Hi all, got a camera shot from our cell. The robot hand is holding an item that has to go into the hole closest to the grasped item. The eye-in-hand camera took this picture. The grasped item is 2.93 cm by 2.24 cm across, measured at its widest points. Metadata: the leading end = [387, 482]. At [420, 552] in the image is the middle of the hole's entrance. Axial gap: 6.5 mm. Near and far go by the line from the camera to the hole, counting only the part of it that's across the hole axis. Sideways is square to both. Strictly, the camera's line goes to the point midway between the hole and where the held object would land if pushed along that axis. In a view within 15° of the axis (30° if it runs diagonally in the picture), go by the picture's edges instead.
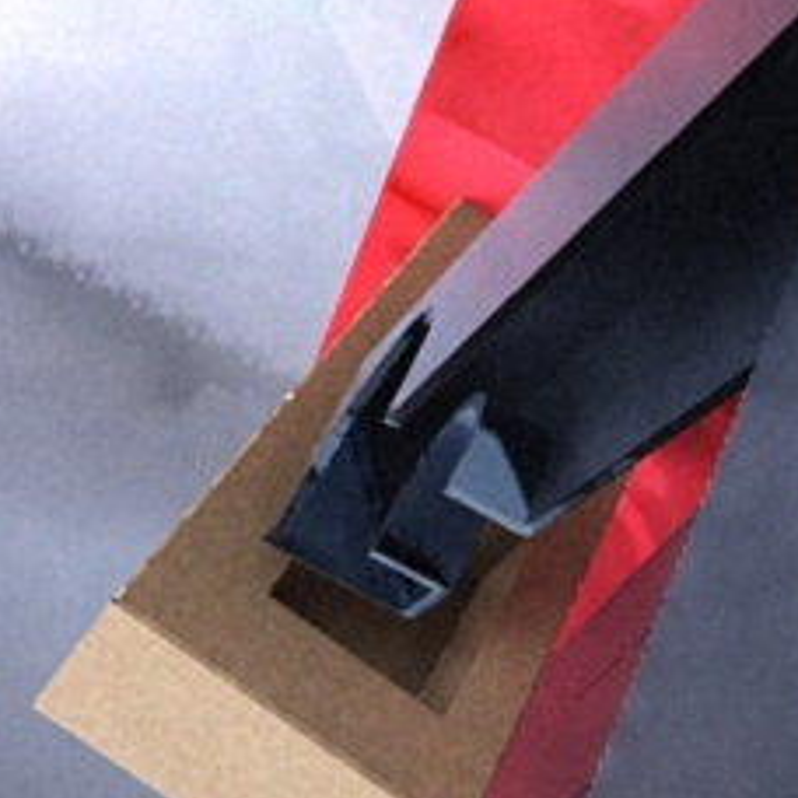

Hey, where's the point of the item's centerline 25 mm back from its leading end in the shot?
[462, 415]
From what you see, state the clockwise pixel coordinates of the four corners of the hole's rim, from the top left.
[401, 409], [547, 517], [443, 718], [266, 594]
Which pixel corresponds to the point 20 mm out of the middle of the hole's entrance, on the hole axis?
[489, 482]
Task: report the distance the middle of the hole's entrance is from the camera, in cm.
19.5 cm
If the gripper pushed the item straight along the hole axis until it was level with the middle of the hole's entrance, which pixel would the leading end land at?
[366, 505]
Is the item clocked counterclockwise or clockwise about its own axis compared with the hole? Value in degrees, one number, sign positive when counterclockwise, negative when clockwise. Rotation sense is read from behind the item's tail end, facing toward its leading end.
+8
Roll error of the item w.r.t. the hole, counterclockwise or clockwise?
counterclockwise
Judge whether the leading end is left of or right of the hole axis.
left
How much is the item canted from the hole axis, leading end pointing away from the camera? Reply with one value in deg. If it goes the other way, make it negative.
+9
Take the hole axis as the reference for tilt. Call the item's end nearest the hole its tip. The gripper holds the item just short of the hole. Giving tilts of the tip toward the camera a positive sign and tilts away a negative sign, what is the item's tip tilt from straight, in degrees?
-9°
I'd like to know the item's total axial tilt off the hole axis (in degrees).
10
